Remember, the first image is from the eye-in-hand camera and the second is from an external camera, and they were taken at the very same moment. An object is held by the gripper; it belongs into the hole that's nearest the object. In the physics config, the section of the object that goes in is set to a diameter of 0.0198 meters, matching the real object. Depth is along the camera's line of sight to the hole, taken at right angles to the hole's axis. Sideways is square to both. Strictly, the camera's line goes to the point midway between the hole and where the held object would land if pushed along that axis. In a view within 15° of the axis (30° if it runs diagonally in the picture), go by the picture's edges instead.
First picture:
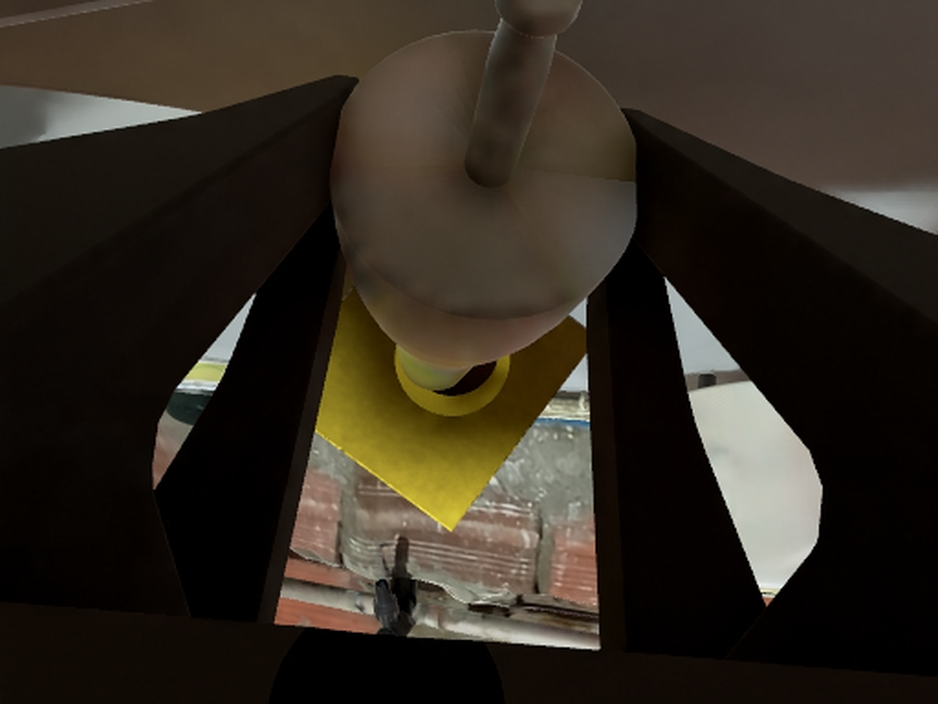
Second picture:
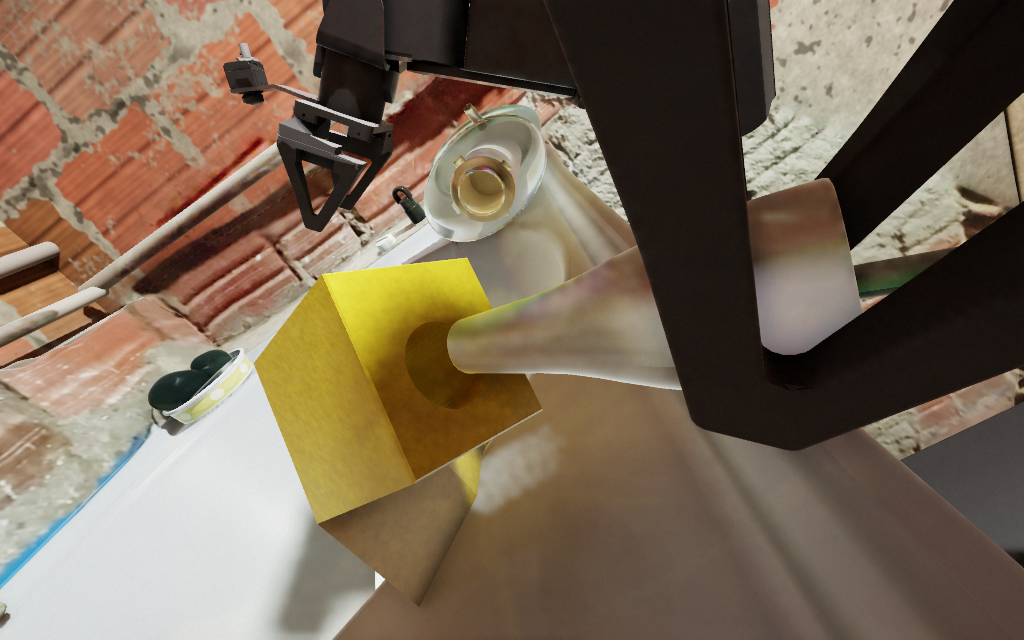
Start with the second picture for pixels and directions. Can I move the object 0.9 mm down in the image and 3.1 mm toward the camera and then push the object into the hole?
Not yet. Swing the object's rear end 19 degrees up in the image and 3 degrees toward the camera, pivoting on its leading end. Then make that move, and guide it straight in.
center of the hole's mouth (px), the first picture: (452, 358)
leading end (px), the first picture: (434, 358)
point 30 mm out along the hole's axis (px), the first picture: (453, 373)
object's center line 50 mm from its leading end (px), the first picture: (466, 246)
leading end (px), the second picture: (464, 346)
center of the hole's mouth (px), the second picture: (447, 363)
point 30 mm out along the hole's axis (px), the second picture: (538, 301)
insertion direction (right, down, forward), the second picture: [-0.64, 0.43, 0.63]
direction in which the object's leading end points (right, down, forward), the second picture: [-0.82, 0.16, 0.56]
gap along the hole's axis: 4.5 mm
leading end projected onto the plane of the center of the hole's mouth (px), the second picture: (453, 354)
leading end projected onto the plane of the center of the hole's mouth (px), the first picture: (434, 356)
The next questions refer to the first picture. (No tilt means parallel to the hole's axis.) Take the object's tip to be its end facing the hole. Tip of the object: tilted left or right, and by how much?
Left by 5°
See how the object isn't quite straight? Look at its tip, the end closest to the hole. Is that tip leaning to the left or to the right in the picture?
Left
